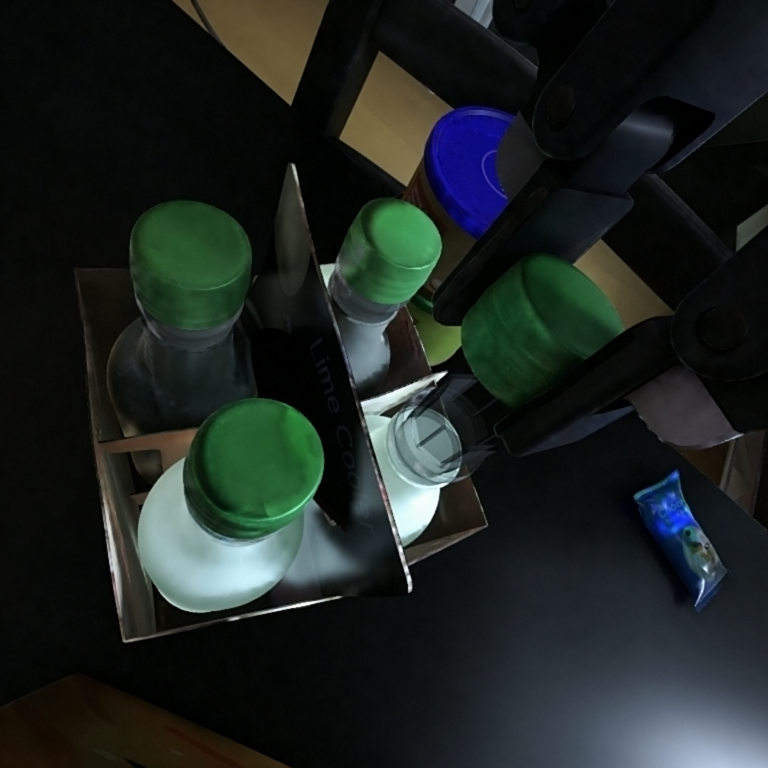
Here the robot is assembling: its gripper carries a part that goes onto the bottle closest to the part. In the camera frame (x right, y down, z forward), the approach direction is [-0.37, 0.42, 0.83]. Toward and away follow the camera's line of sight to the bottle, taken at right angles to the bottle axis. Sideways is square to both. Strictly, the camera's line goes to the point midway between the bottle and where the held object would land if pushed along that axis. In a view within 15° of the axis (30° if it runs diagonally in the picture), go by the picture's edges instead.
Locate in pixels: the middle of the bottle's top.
(473, 411)
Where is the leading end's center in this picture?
(510, 359)
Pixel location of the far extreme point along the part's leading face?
(539, 339)
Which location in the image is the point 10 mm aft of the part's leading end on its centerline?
(545, 329)
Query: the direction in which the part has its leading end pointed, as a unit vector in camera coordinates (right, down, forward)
[-0.45, 0.51, 0.73]
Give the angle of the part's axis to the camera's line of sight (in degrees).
55
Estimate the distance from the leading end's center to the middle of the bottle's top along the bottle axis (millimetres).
22
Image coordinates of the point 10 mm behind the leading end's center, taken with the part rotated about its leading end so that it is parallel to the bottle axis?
(542, 334)
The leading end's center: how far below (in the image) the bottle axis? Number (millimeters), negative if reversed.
-4
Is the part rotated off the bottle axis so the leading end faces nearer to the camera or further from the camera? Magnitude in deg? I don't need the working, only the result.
9° nearer
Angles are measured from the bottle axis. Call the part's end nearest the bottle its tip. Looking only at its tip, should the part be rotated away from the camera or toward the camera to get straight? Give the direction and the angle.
Away from the camera, 9°
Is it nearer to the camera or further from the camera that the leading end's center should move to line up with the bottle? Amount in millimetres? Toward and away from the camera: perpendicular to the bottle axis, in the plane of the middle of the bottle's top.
2 mm further
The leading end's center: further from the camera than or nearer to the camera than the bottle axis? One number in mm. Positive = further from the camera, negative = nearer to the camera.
-2
